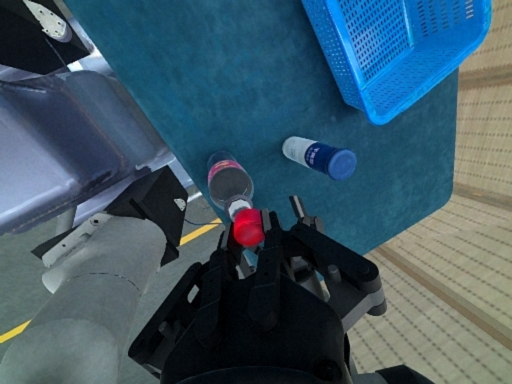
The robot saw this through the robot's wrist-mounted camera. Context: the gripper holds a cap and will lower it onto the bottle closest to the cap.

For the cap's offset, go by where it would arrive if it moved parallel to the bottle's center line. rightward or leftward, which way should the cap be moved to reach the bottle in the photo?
leftward

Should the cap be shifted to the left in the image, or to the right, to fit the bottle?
It should be shifted to the left.

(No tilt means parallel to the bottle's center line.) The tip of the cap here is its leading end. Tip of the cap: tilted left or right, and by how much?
Right by 12.8°
